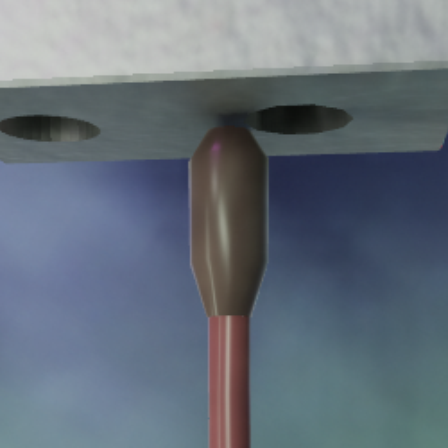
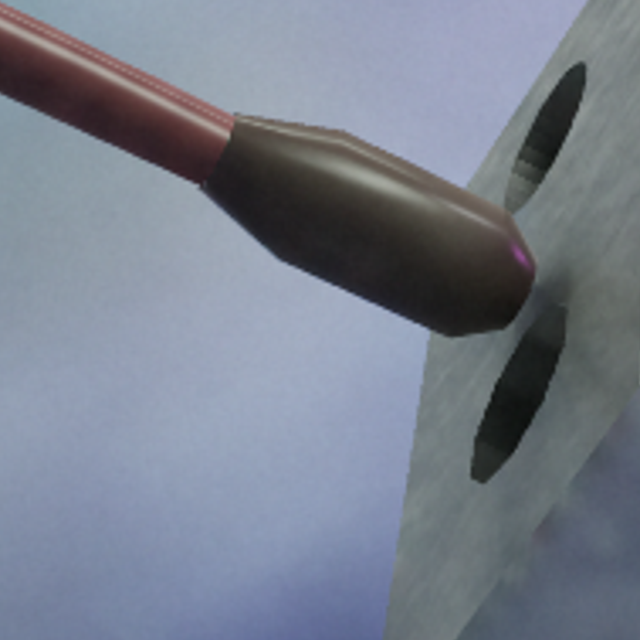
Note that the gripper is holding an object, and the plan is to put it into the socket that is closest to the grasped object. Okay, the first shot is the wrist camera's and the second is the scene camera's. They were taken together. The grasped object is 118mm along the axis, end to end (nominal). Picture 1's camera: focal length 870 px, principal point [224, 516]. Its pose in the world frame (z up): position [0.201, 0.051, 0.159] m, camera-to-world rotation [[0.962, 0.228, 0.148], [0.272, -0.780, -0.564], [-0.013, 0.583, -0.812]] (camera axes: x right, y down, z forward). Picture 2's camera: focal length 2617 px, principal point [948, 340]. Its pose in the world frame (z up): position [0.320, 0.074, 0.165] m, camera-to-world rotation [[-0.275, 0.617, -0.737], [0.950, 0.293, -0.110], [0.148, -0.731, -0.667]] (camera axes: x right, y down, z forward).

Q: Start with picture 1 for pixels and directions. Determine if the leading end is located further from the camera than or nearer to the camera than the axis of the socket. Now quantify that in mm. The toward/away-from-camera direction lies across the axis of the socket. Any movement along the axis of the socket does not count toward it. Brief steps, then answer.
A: Picture 1: leading end at [228, 131], socket at [298, 120]
Picture 2: leading end at [518, 293], socket at [518, 392]
Let g be the gap along the axis, d the offset away from picture 1's camera, and s the offset to the right in picture 1
s ≈ -7.7 mm
In picture 1 it looks 1.0 mm out along the axis: 0.97 g + 0.25 d + 0.01 s = 1.0
In picture 2 it looks -5.5 mm across the axis (down is positive): 0.76 d + 0.65 s = -5.5
Solving: g = 1.3 mm, d = -0.7 mm
Answer: 0.7 mm nearer
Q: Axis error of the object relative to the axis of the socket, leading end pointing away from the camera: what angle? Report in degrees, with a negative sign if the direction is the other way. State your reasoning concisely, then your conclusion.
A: If it were straight, the object would be seen about 76° from end-on
It's seen about 76° from end-on
Its tail end leans 76 - 76 = 0°
Answer: 0
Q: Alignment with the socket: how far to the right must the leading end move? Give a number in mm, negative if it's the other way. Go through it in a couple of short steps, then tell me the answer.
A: Leading end at [228, 131], socket at [298, 120]
Gap along the axis ≈ 1.3 mm
Pushed straight in, it lands at [228, 119]
Its miss has a component of 69.8 px to the left
Scale that way ≈ 9.05 px/mm
Offset = 69.8 / 9.05 = 7.7 mm
Answer: 7.7
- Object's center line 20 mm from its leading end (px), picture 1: [229, 317]
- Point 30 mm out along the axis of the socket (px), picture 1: [293, 393]
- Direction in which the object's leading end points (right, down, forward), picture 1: [-0.01, -0.98, -0.17]
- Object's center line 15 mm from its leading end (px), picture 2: [295, 188]
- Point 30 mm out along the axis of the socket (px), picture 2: [39, 171]
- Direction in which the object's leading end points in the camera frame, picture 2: [0.83, 0.41, 0.38]
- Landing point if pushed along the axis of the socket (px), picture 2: [536, 302]
